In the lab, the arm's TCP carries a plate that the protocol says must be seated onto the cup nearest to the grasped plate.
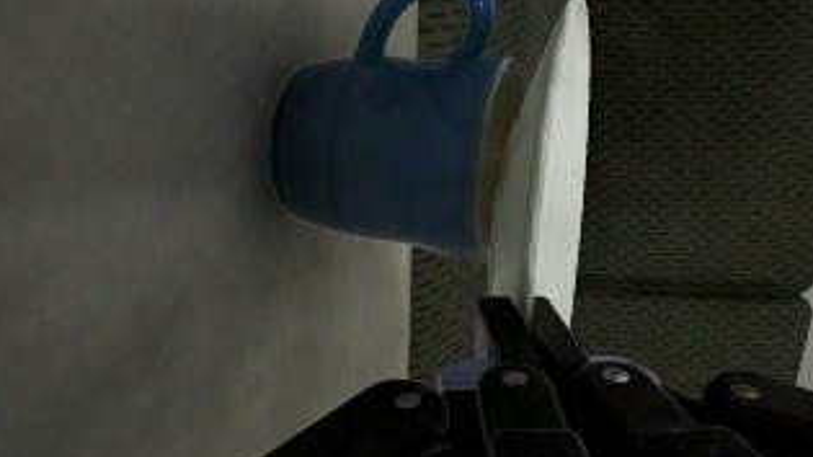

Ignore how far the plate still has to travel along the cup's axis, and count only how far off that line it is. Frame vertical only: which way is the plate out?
Toward the bottom
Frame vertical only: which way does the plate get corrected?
Toward the top
